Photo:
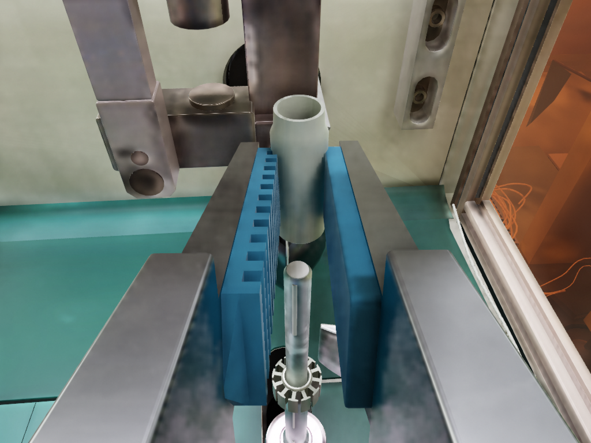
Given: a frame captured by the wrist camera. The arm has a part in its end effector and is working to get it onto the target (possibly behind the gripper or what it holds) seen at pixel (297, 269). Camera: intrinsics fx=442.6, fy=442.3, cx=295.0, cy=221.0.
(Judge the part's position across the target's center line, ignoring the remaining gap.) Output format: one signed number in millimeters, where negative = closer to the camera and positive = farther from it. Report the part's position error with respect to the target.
-2.2
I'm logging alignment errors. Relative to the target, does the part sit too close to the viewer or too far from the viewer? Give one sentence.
It sits too close to the viewer.
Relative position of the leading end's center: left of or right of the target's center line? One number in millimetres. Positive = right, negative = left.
0.5
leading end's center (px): (300, 227)
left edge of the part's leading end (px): (276, 227)
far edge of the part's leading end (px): (300, 210)
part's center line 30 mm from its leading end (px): (298, 110)
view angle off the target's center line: 39°
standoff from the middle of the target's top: 17.7 mm
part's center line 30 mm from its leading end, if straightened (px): (302, 109)
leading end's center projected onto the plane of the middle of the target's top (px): (299, 276)
